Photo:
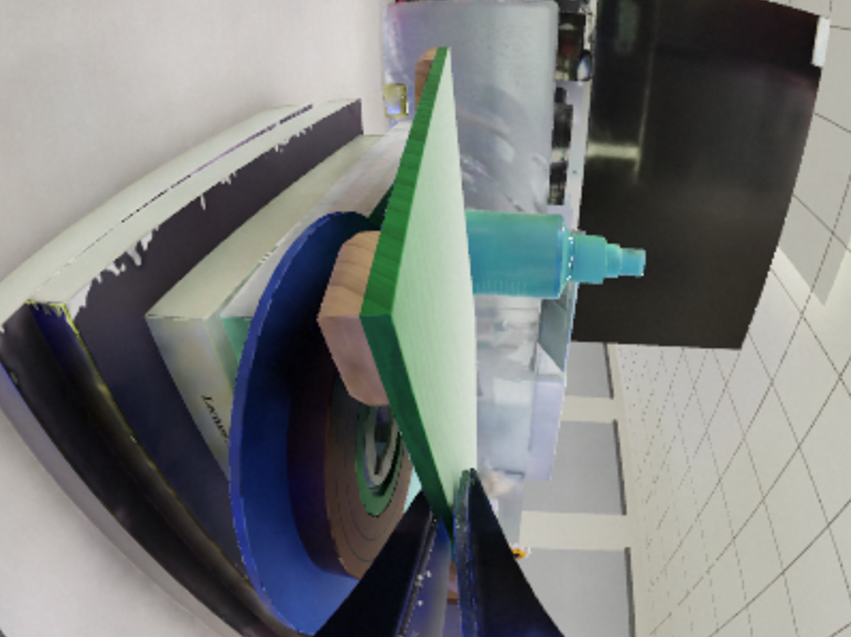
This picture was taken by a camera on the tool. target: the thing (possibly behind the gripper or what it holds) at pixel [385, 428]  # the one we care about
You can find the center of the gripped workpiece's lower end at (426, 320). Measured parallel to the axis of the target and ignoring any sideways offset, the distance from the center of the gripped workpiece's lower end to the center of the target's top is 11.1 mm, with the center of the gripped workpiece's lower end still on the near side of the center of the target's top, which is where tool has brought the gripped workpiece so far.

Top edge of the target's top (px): (398, 277)
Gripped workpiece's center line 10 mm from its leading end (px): (459, 318)
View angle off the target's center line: 74 degrees
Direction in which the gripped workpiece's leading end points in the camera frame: [-1.00, 0.06, -0.01]
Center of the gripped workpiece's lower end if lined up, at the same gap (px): (420, 432)
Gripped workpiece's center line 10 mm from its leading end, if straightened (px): (459, 322)
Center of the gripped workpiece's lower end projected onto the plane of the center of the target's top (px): (391, 318)

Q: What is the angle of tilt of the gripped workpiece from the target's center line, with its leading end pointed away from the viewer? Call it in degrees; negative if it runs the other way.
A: -2

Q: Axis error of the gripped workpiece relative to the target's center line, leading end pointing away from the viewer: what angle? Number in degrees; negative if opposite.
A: -2

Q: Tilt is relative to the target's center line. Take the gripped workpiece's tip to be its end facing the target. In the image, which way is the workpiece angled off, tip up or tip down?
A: Tip down

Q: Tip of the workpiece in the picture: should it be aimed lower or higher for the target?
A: higher

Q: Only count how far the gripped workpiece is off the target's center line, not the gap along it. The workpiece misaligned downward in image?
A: No

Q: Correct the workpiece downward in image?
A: Yes
